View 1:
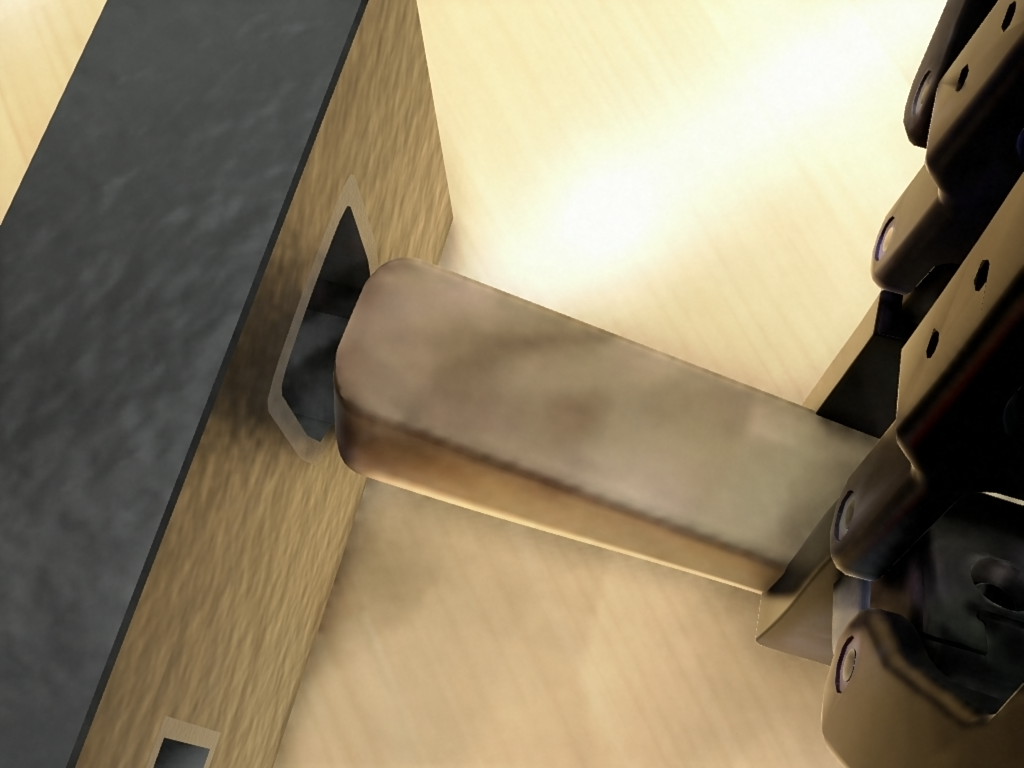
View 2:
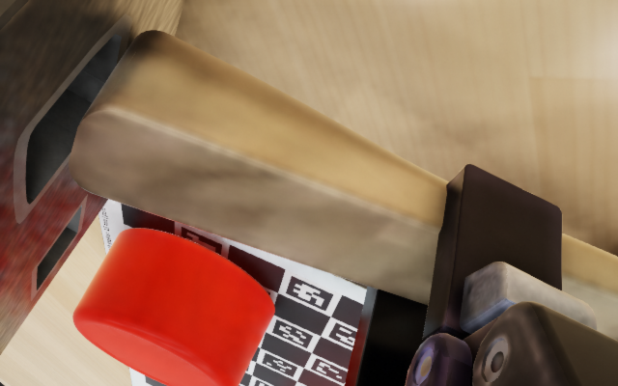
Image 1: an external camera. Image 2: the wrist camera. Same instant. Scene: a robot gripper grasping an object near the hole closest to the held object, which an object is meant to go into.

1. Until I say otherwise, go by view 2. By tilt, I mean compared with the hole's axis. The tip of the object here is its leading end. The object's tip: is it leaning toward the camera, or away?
toward
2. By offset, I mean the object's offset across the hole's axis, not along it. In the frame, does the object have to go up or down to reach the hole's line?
It has to go down in the frame.
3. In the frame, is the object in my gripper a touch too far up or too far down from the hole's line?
up
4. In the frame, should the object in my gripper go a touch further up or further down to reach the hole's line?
down
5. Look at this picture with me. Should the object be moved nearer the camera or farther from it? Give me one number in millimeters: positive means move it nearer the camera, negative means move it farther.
+4.5 mm
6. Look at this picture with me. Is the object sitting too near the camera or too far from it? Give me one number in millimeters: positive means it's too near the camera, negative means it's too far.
-4.5 mm
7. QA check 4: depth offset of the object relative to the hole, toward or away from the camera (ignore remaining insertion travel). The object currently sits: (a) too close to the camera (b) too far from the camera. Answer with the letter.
b
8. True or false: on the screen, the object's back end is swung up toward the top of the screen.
True
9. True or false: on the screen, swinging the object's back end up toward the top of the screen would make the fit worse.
True
